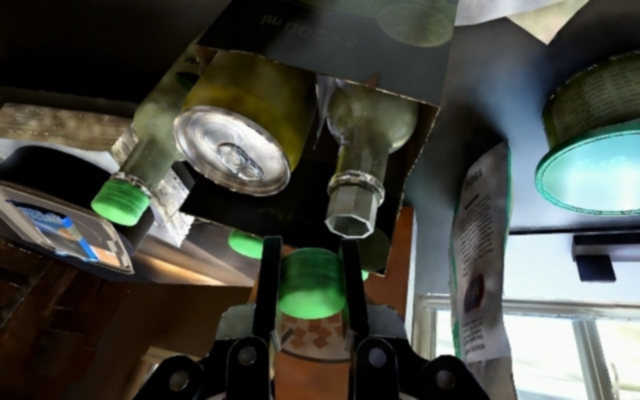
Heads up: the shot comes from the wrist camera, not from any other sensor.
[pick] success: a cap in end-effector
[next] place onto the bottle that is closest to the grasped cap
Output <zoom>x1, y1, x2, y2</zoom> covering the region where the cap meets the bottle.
<zoom>260, 170, 410, 320</zoom>
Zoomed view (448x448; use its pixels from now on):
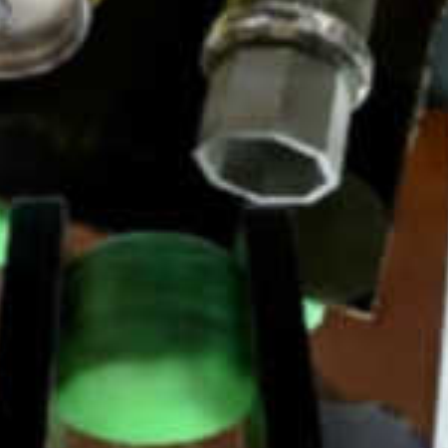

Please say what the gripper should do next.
Tilt the cap's rear end 13° left and 11° away from the camera, pivoting on its leading end. Shift the cap 11.5 mm right and 2.1 mm towards the camera. Then guide it straight on.
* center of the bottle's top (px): [265, 169]
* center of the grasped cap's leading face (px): [152, 281]
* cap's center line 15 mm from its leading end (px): [152, 388]
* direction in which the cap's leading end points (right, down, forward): [-0.02, -0.73, 0.68]
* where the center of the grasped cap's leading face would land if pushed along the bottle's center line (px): [184, 158]
